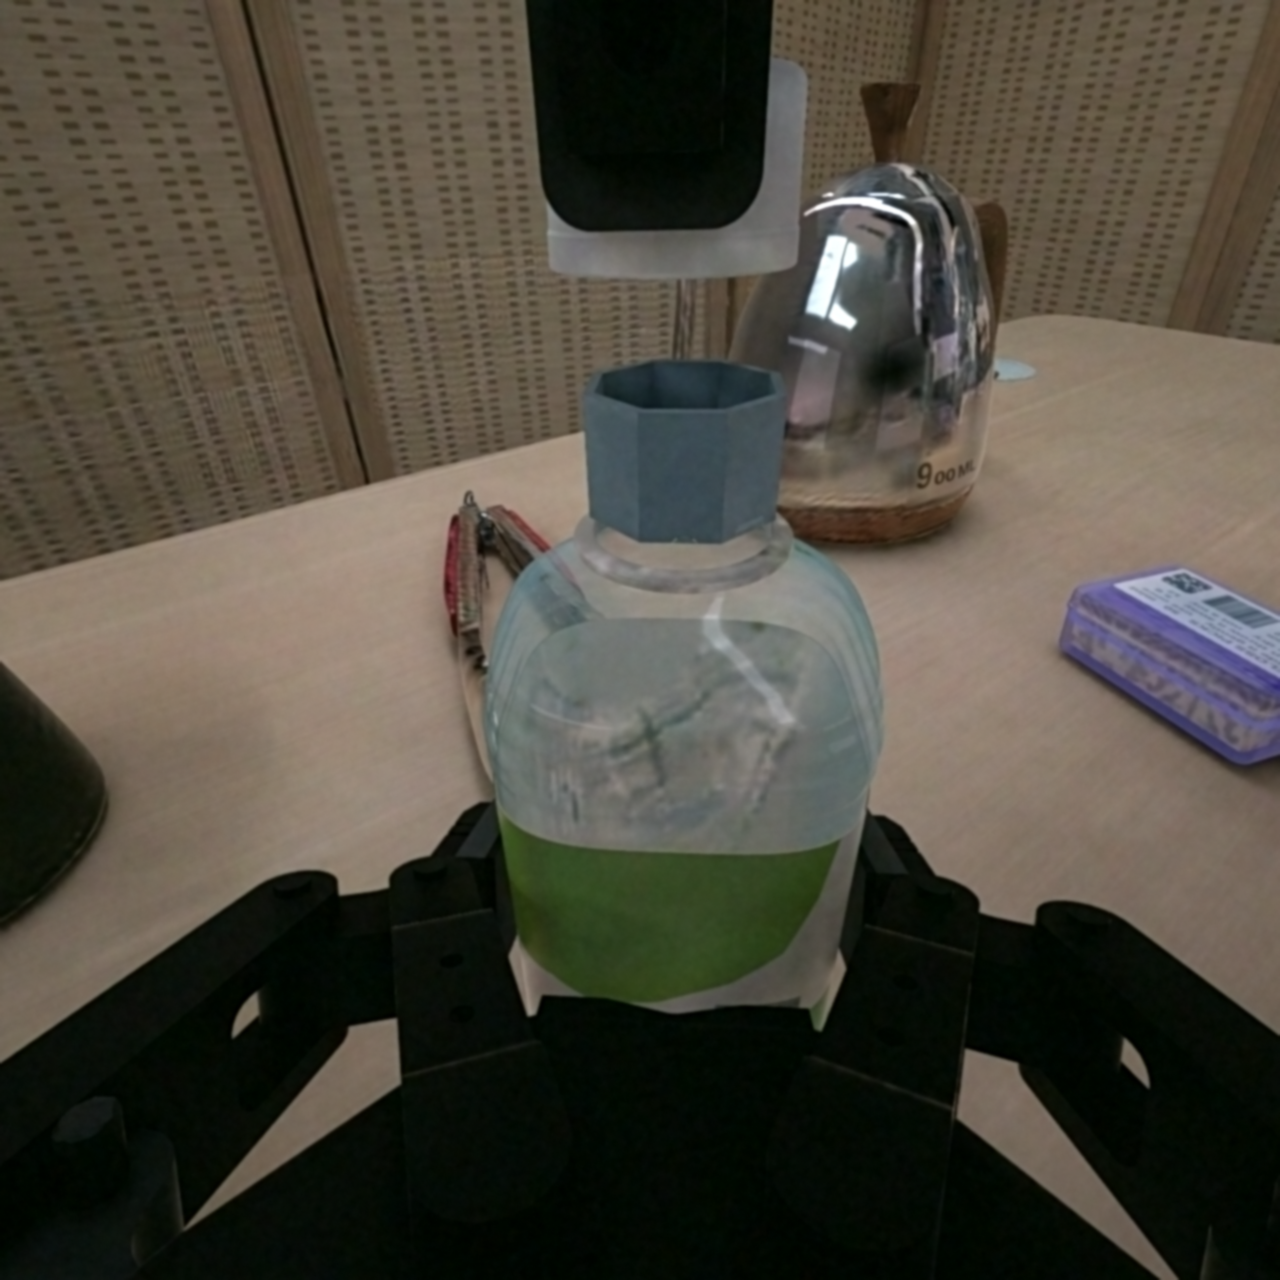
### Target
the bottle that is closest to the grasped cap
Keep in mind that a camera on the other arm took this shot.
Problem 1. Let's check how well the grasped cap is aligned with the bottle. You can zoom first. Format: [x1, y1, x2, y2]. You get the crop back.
[450, 130, 890, 570]
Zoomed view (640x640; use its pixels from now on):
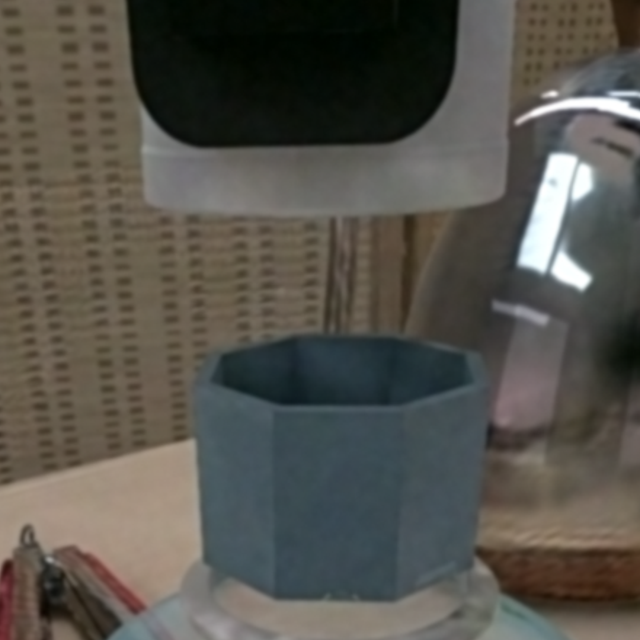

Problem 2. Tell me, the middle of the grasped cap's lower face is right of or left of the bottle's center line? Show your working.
Leading end at (323, 196), bottle at (342, 367)
Gap along the axis ≈ 12.6 mm
Pushed straight on, it lands at (322, 342)
Its miss has a component of 19.9 px left
Scale that way ≈ 10.71 px/mm
Offset = 19.9 / 10.71 = 1.9 mm
Answer: Left

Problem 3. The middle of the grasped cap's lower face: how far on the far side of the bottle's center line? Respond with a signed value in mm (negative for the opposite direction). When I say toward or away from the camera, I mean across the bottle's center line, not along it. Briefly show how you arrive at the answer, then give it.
Leading end at (323, 196), bottle at (342, 367)
Gap along the axis ≈ 12.6 mm
Pushed straight on, it lands at (322, 342)
Its miss has a component of 25.3 px away from the camera
Scale that way ≈ 2.8 px/mm
Offset = 25.3 / 2.8 = 9.0 mm
Answer: 9.0

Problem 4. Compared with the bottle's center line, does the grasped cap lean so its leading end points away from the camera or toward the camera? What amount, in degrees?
Toward, 2°

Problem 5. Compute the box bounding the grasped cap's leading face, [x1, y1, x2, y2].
[145, 180, 503, 218]

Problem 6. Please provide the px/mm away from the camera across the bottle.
3.0

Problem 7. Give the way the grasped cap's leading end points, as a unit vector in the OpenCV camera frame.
[0.02, 0.84, 0.55]

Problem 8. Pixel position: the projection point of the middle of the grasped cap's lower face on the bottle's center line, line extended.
(344, 211)
